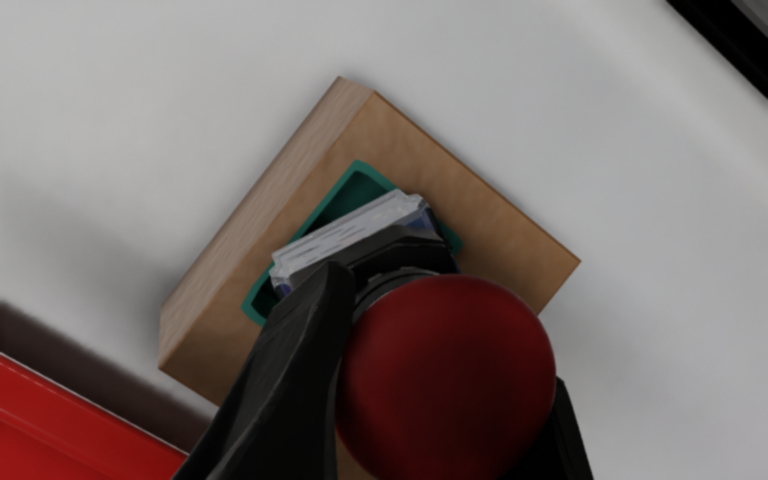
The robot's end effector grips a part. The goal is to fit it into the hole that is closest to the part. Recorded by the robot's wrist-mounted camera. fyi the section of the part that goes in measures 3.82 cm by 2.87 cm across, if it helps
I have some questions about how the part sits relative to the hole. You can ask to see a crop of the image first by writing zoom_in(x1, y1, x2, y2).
zoom_in(160, 110, 530, 480)
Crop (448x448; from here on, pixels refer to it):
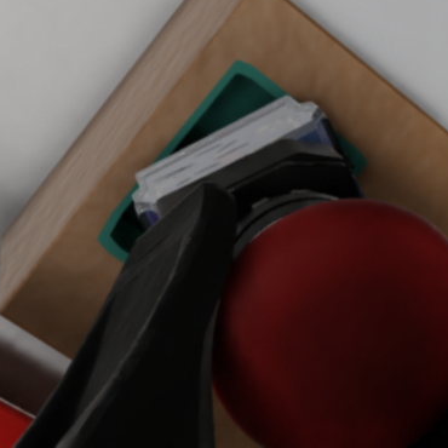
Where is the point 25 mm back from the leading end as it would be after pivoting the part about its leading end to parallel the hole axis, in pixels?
(270, 235)
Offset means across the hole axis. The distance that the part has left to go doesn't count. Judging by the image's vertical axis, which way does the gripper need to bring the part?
Down
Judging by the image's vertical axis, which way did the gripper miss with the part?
Up
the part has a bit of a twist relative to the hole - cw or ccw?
cw
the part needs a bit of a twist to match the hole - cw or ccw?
ccw
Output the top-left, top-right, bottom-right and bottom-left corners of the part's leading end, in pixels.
(133, 173), (287, 93), (345, 215), (198, 294)
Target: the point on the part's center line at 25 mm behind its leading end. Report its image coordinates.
(270, 234)
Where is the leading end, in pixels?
(242, 195)
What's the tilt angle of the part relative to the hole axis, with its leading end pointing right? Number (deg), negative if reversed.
0
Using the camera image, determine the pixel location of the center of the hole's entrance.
(234, 199)
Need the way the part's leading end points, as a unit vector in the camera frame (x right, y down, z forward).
[-0.22, -0.24, 0.95]
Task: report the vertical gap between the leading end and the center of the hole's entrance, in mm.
2.5
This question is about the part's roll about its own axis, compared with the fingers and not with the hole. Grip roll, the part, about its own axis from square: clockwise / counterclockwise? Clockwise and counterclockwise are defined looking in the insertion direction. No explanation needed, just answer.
clockwise
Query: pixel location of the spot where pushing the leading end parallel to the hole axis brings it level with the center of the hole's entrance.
(240, 192)
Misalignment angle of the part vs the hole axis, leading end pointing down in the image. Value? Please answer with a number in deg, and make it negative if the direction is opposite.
0
